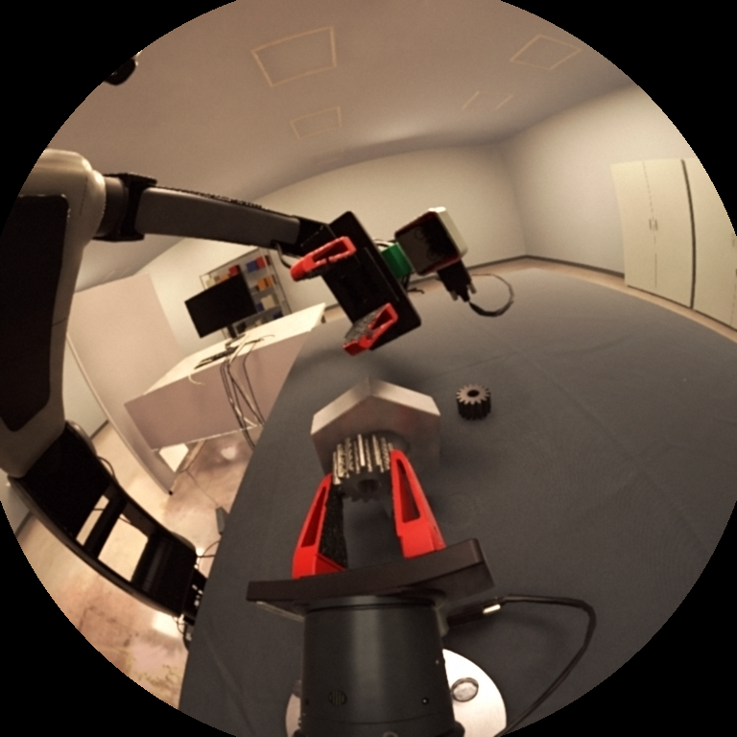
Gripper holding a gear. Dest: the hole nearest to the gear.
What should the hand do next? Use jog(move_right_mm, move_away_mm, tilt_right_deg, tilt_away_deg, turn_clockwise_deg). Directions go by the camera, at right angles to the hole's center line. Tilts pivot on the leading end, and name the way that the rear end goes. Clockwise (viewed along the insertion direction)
jog(10.9, 4.4, -2, -7, 0)

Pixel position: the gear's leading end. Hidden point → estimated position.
(364, 455)

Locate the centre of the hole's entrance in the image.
(380, 453)

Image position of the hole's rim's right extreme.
(411, 449)

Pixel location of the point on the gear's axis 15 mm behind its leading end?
(366, 472)

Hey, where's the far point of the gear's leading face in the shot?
(366, 473)

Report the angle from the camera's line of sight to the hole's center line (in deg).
44

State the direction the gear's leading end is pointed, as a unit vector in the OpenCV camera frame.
[-0.10, -0.52, 0.85]

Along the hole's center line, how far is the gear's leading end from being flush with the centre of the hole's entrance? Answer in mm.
4.1 mm

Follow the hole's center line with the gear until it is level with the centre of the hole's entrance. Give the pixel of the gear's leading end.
(363, 451)
